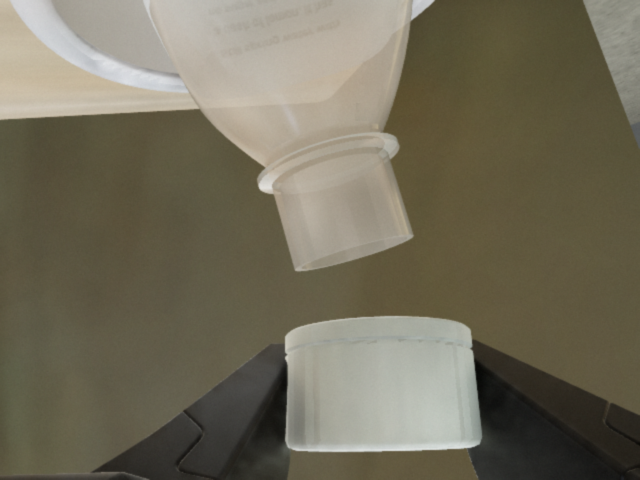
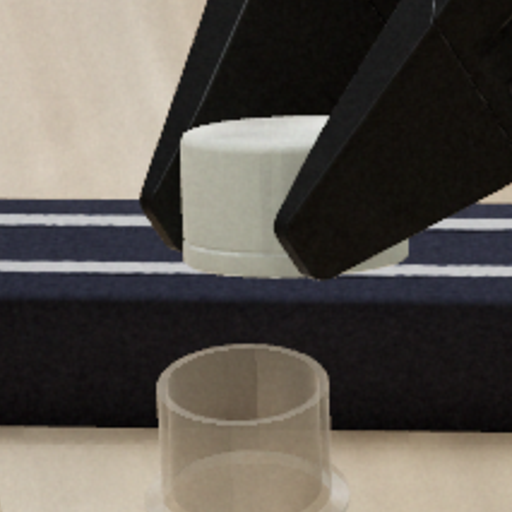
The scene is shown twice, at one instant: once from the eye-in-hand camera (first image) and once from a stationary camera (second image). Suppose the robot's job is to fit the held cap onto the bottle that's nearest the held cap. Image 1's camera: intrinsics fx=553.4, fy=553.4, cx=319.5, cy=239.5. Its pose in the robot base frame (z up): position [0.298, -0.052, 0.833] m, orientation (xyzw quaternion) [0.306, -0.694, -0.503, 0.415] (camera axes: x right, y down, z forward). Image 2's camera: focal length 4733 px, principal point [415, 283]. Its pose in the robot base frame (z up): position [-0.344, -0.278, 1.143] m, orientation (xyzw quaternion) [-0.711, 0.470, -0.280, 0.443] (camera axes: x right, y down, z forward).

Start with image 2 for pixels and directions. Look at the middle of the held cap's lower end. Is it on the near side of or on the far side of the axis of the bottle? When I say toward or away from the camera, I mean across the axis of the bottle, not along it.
Far side
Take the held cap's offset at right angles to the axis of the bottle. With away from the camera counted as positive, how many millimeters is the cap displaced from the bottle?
7 mm
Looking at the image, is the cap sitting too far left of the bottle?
No
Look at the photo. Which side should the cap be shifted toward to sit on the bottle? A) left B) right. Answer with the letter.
A
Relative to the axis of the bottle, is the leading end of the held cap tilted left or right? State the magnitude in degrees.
0°
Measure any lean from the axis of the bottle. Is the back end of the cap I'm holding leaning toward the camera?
No.
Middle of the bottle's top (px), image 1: [354, 253]
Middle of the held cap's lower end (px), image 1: [376, 333]
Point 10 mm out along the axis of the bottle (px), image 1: [368, 301]
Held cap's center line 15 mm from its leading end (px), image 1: [381, 422]
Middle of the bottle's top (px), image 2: [242, 383]
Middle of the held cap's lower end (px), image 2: [296, 260]
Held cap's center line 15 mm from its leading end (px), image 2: [292, 157]
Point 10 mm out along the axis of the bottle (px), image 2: [240, 322]
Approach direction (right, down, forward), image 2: [0.02, 0.89, 0.45]
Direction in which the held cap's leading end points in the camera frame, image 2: [0.03, 0.99, 0.16]
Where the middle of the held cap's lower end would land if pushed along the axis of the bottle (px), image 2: [299, 358]
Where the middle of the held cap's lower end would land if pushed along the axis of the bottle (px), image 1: [351, 247]
